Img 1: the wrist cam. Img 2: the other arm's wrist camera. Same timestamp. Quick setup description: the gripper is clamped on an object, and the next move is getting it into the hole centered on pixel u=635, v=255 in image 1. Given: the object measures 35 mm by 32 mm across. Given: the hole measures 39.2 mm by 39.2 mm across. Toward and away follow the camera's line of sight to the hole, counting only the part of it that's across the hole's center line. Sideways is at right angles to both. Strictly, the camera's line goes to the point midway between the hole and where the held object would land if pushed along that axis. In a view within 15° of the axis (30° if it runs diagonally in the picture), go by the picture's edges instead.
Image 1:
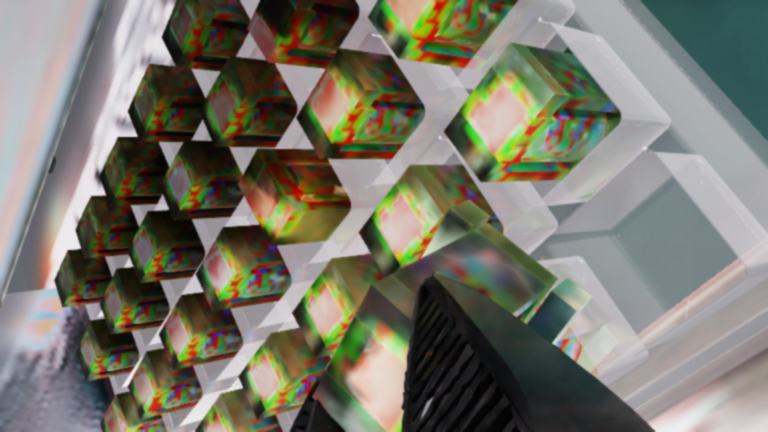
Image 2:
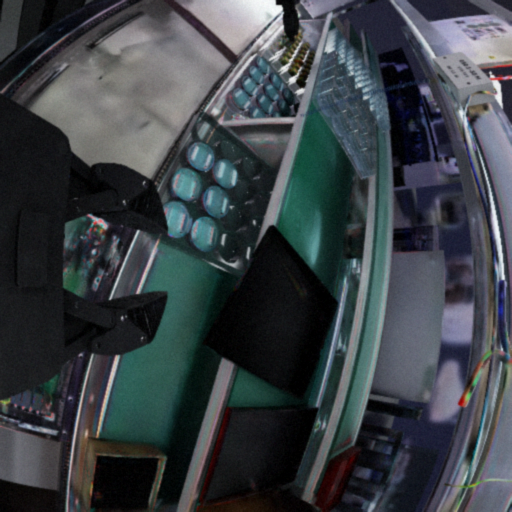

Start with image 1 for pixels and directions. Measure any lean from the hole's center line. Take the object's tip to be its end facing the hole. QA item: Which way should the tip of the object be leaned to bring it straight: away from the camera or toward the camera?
The tip should be leaned 7° toward the camera.
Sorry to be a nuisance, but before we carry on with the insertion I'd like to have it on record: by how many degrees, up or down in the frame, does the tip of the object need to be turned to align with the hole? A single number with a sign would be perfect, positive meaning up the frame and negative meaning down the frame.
-13°
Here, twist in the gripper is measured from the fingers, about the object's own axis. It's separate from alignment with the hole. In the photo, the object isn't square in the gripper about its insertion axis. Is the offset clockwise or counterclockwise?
Counterclockwise
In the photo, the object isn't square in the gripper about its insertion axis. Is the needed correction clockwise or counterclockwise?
Clockwise
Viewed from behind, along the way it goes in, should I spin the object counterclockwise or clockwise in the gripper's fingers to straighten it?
clockwise
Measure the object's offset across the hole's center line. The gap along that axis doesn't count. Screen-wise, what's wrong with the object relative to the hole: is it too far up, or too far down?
It's too far down on the screen.
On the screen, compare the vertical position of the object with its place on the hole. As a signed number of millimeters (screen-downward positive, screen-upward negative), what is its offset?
+2.3 mm
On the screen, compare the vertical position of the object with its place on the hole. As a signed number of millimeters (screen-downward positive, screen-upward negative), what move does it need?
-2.3 mm
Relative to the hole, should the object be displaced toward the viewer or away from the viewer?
Toward the viewer
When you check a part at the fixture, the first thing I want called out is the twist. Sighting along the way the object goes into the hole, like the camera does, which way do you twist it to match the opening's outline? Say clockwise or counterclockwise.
clockwise
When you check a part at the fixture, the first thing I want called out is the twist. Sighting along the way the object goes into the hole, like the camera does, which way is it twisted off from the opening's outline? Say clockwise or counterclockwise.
counterclockwise
